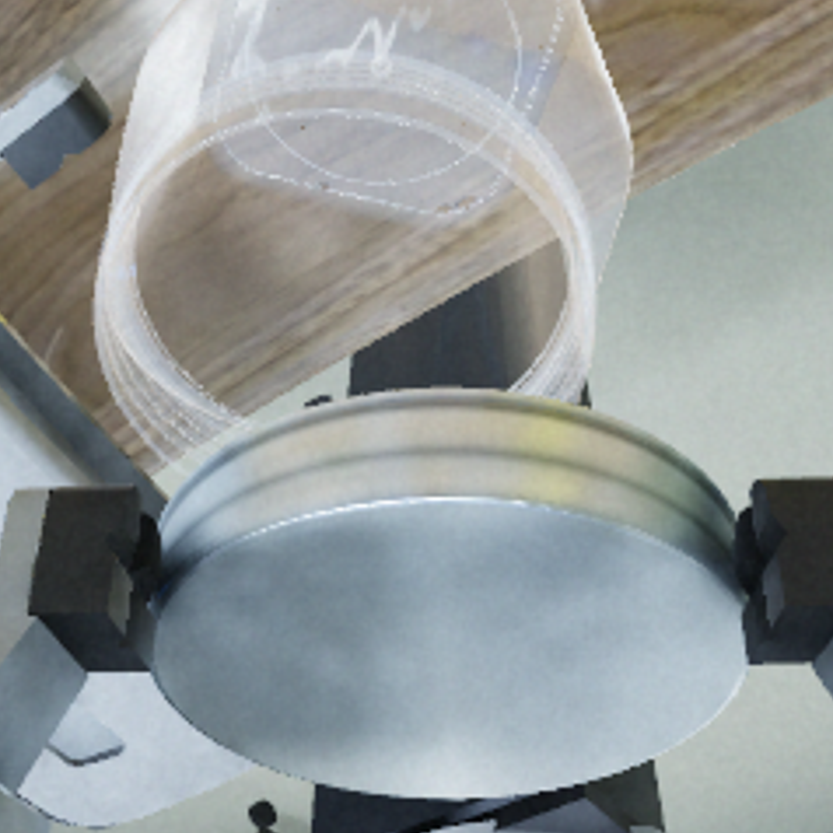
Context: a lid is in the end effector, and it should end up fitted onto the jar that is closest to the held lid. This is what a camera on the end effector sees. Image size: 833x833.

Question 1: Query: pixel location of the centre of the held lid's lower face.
(448, 592)
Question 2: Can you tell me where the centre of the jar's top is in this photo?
(341, 345)
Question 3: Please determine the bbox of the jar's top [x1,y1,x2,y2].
[93, 107, 594, 529]
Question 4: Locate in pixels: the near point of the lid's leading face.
(473, 385)
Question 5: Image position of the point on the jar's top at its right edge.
(595, 358)
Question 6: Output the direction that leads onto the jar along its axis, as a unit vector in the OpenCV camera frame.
[-0.06, -0.69, 0.72]
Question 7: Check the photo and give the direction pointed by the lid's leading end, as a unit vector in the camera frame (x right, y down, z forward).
[-0.04, -0.80, 0.60]
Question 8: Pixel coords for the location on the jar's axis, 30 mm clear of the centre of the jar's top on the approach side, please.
(325, 477)
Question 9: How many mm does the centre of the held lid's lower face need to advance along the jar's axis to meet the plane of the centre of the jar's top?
30.0 mm
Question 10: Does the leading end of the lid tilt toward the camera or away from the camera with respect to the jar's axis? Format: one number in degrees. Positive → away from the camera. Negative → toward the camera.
-10
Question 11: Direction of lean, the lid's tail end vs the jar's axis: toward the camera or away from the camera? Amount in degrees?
away, 10 degrees
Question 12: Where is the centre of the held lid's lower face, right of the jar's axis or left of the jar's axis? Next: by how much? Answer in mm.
right, 17.2 mm
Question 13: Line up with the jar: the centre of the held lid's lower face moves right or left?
left
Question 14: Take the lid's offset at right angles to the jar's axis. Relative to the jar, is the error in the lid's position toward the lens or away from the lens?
Away from the lens
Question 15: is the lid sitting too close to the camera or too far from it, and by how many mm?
too far from the camera, 20.7 mm
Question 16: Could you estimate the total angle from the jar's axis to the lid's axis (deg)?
10 degrees
